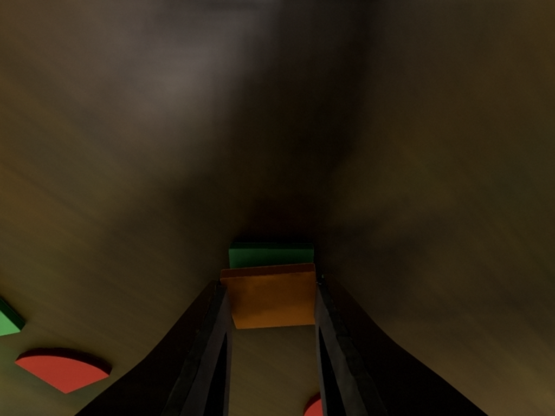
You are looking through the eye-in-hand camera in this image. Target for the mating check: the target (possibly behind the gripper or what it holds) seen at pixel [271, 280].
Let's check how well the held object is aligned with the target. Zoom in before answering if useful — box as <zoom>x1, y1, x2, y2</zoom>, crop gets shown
<zoom>150, 180, 340, 370</zoom>
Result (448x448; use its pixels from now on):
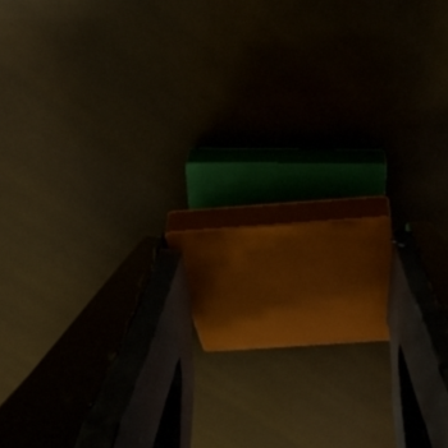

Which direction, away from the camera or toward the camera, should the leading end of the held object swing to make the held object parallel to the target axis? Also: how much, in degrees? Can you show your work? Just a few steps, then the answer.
Leading end at (289,267)
10 mm back along its center line: (288,343)
If it were straight, that would be at (287,335)
The difference has a component of 8.6 px away from the camera
At about 5.94 px/mm, that's 8.6 / 5.94 = 1.4 mm
Its tail end leans asin(1.4 / 10) = 8° that way, so its leading end points toward the camera
Answer: 8° away

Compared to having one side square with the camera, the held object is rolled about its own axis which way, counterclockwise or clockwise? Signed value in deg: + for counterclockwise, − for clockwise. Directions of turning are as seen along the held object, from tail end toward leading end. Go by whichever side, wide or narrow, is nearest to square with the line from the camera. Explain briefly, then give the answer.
Across its leading end, its midline runs from (187,274) to (391,260)
Square to the camera, that would run from (186,268) to (391,267)
So it's rolled about 6° counterclockwise
Answer: 6

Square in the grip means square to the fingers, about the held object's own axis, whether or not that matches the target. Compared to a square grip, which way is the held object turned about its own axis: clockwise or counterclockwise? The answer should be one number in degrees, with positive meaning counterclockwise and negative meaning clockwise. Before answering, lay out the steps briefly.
Across its leading end, its midline runs from (187,274) to (391,260)
Square in the fingers, that would run from (186,269) to (391,266)
So it's rolled about 5° counterclockwise
Answer: 5

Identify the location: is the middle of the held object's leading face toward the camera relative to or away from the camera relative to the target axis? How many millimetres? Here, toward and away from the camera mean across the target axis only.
2.7 mm toward

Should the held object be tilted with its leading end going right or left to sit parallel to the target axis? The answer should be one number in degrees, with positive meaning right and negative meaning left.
1

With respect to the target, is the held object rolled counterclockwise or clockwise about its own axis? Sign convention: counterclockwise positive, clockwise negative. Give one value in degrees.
6

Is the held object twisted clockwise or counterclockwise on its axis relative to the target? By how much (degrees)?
6° counterclockwise
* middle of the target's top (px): (286,238)
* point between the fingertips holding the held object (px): (288,270)
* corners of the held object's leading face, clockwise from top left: (166,210), (388,194), (394,317), (205,329)
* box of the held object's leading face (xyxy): [166, 194, 394, 329]
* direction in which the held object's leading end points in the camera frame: [-0.01, -0.66, 0.75]
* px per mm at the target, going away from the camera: 5.6
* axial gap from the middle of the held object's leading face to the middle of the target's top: 7.8 mm
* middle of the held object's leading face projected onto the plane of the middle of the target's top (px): (290,222)
